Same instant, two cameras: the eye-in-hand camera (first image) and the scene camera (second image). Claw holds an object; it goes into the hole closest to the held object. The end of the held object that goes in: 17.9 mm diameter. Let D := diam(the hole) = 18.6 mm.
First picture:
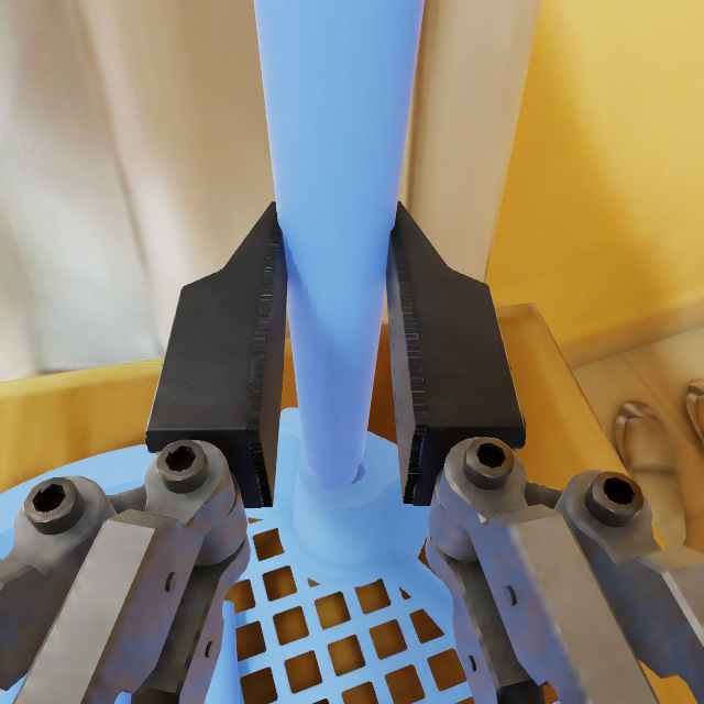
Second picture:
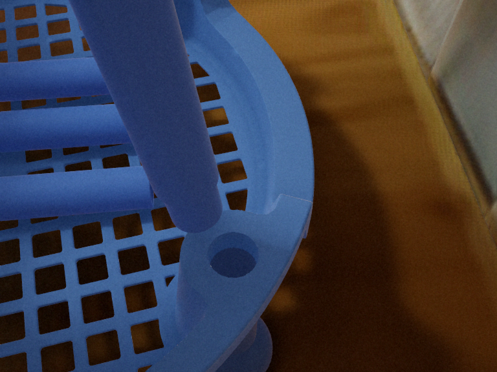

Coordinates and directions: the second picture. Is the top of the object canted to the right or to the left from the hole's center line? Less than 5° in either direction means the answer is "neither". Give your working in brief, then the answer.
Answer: Leading end at (196,211)
50 mm back along its center line: (163,116)
If it were straight, that would be at (187,113)
The difference has a component of 24.5 px to the left
At about 3.71 px/mm, that's 24.5 / 3.71 = 6.6 mm
Its top leans asin(6.6 / 50) = 8° that way, so its leading end points to the right
=> Left
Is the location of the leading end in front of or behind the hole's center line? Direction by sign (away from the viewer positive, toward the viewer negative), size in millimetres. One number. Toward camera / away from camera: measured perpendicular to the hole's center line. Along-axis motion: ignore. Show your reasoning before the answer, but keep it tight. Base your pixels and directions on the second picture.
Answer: The second picture: leading end at (196,211), hole at (233,254)
The first picture: leading end at (333,467), hole at (344,463)
Let g be the gap along the axis, d the offset away from the second picture's camera, and s the offset to the right in the second picture
s ≈ -12.1 mm
In the second picture it looks 14.5 mm out along the axis: 0.47 g + 0.88 d + 0.05 s = 14.5
In the first picture it looks -4.2 mm across the axis (right is positive): -0.99 d - 0.13 s = -4.2
Solving: g = 21.2 mm, d = 5.8 mm
=> 5.8
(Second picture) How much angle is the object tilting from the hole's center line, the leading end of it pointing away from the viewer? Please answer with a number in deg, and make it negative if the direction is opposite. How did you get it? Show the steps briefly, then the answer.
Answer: Leading end at (196,211)
50 mm back along its center line: (163,116)
If it were straight, that would be at (187,113)
The difference has a component of 0.8 px toward the viewer
At about 2.78 px/mm, that's 0.8 / 2.78 = 0.3 mm
Its top leans asin(0.3 / 50) = 0° that way
=> 0
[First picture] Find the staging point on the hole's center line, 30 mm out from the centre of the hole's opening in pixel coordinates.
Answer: (344,426)
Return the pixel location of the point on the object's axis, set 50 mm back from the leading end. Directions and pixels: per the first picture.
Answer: (334,411)
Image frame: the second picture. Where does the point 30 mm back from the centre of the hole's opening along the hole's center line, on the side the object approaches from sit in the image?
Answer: (233,210)
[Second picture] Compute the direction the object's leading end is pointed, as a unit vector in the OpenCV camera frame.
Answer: [0.11, 0.55, 0.83]
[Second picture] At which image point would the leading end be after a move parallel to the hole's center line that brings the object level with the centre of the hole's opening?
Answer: (199,242)
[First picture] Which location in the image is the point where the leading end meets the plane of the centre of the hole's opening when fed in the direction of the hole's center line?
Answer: (334,492)
